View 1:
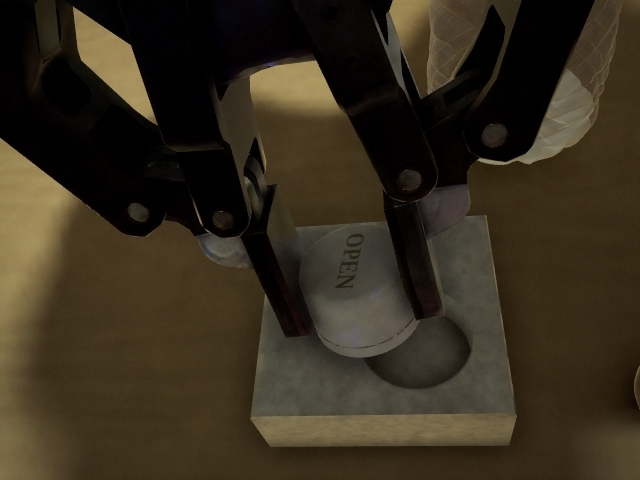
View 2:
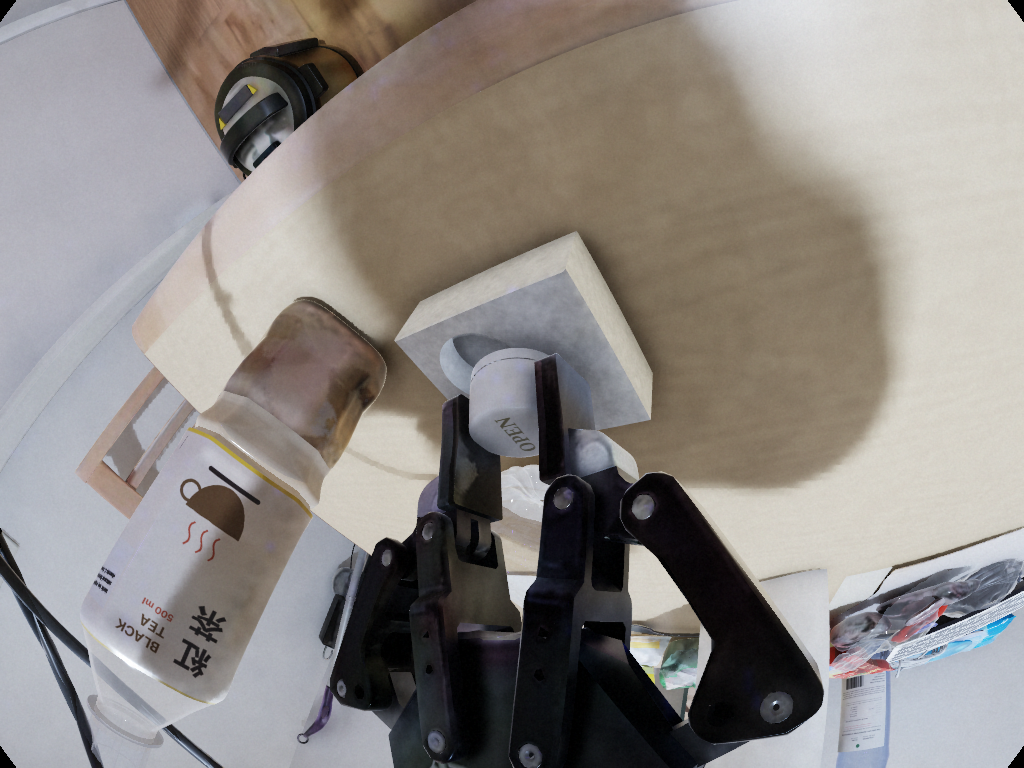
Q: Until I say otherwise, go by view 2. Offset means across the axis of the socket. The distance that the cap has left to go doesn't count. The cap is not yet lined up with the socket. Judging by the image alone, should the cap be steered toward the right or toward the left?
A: Toward the left
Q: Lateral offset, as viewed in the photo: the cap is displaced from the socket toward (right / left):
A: Right
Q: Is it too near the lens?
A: Yes
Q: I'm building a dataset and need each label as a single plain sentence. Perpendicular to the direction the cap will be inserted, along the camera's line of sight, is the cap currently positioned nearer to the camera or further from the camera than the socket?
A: It is positioned nearer to the camera.
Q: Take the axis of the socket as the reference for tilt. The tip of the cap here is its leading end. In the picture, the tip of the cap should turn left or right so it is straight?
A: right
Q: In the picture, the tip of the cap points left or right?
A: left
